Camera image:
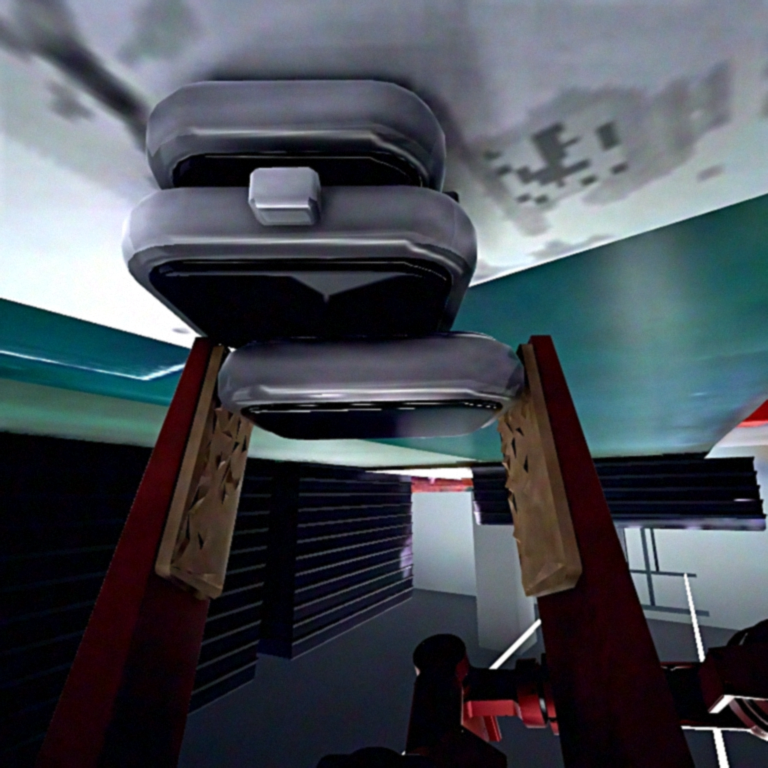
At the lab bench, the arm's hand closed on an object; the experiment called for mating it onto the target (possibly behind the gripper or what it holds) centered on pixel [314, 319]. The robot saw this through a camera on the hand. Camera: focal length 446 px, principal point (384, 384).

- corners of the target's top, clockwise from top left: (121, 265), (463, 262), (433, 351), (222, 353)
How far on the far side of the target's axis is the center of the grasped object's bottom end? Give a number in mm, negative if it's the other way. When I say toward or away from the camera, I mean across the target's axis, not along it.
13.2
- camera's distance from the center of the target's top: 7.7 cm
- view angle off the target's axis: 68°
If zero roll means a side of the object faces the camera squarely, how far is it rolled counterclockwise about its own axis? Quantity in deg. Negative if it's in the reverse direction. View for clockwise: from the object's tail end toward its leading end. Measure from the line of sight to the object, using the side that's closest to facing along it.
2
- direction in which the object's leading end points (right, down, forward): [-0.02, -0.97, 0.25]
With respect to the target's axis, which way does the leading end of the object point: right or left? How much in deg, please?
0°
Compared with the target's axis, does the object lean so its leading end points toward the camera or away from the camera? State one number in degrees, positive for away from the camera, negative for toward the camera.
1
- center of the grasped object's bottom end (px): (373, 356)
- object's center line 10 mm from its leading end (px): (374, 406)
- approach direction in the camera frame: [-0.01, -0.97, 0.24]
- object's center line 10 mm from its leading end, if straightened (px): (373, 406)
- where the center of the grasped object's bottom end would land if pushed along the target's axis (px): (373, 345)
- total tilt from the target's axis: 1°
